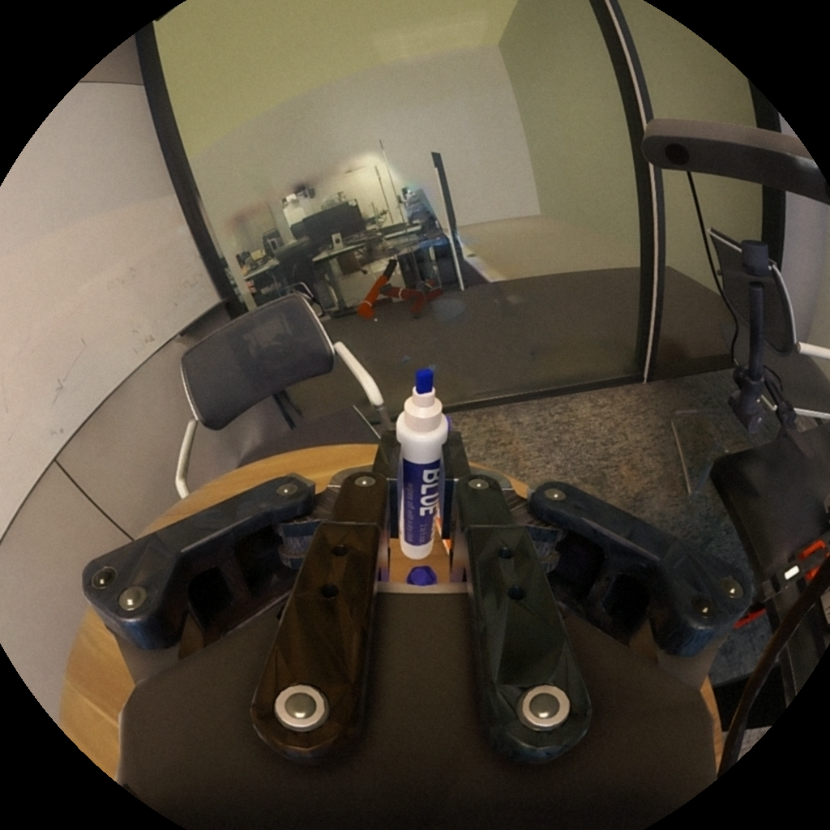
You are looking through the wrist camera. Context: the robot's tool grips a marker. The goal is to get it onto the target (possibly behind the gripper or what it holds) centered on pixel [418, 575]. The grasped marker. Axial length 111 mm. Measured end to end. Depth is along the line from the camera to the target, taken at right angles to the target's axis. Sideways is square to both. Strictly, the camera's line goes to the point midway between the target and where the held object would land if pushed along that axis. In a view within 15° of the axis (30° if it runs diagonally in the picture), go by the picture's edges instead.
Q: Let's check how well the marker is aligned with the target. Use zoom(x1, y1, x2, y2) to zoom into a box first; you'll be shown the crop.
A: zoom(350, 490, 450, 590)
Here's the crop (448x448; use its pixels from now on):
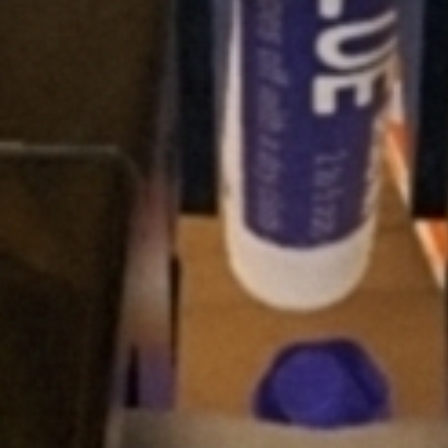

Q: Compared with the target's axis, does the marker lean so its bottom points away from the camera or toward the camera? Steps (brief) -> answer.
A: Bottom at (298,248)
50 mm back along its center line: (310,17)
If it were straight, that would be at (168,6)
The difference has a component of 64.9 px toward the camera
At about 7.9 px/mm, that's 64.9 / 7.9 = 8.2 mm
Its top leans asin(8.2 / 50) = 9° that way, so its bottom points away from the camera
=> away

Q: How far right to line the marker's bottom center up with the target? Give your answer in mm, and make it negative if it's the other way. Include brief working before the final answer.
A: Bottom at (298,248), target at (308,380)
Gap along the axis ≈ 29.9 mm
Pushed straight on, it lands at (353,346)
Its miss has a component of 55.9 px right
Scale that way ≈ 7.27 px/mm
Offset = 55.9 / 7.27 = 7.7 mm
=> -7.7

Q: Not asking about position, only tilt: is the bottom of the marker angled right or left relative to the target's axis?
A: left

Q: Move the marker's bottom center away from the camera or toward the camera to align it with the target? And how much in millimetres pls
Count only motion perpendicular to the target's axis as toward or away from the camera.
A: toward, 1.2 mm

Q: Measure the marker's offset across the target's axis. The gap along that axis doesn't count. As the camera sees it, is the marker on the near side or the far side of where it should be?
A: the far side

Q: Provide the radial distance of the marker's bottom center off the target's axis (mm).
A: 7.8 mm

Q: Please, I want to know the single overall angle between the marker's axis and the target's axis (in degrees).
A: 16°
